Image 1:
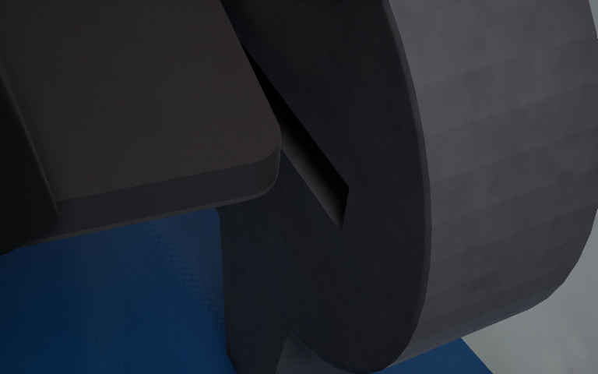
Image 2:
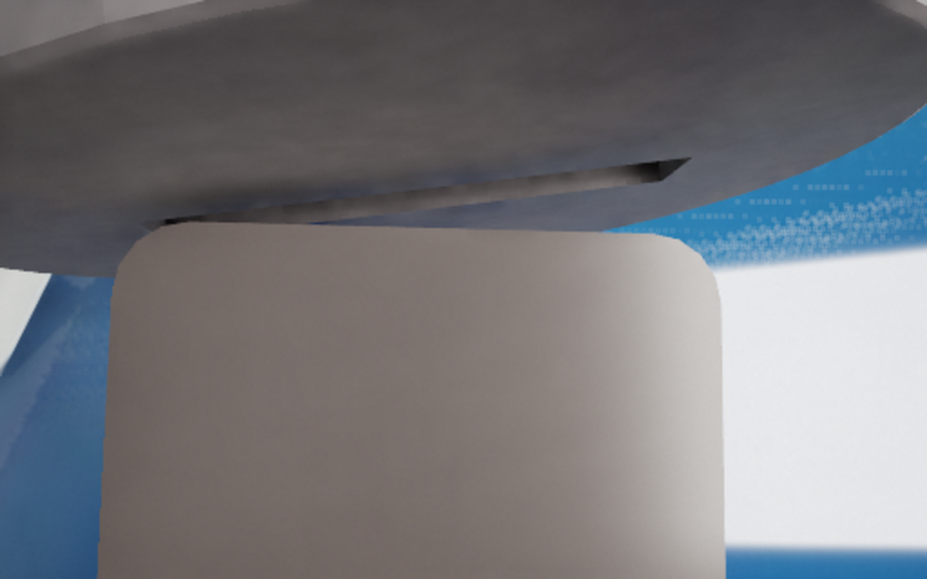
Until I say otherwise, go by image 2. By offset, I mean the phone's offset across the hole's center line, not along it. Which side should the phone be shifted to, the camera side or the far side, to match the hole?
The far side, 14.9 mm.
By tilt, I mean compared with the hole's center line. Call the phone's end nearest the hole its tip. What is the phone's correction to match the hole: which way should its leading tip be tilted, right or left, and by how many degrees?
Left, 8 degrees
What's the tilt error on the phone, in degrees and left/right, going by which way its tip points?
8° right
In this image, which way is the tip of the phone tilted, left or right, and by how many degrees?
Right, 8 degrees
